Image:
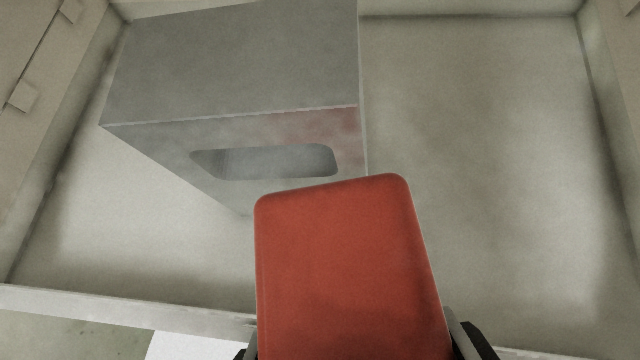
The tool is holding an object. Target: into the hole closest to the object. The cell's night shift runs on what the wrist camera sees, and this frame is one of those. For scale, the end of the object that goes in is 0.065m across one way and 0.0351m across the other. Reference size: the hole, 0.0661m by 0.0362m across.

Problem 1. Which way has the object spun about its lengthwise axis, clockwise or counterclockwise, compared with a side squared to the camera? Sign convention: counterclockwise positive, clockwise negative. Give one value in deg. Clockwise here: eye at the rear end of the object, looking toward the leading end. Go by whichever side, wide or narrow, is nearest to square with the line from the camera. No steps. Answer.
4
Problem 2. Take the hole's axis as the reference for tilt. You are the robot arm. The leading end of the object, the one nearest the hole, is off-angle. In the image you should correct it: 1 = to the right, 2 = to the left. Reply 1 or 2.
1
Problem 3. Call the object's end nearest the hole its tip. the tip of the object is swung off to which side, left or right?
left
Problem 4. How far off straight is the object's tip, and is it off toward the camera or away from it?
5°, away from the camera
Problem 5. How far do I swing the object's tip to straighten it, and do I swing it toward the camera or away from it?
5°, toward the camera
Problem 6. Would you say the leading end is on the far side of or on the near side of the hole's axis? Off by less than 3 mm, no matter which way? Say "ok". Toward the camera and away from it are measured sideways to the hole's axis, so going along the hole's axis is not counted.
near side
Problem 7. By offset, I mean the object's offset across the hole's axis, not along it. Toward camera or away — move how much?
4.8 mm away from the camera.
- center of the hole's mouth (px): (266, 164)
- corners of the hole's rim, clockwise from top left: (180, 151), (330, 142), (340, 176), (219, 181)
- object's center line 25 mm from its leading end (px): (338, 247)
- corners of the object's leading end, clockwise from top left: (257, 192), (397, 167), (392, 193), (276, 213)
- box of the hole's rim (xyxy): [180, 142, 340, 181]
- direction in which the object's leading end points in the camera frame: [-0.12, -0.90, 0.43]
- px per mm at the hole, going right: 2.1
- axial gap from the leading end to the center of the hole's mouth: 14.0 mm
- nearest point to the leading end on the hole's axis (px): (263, 192)
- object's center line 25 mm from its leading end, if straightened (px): (329, 248)
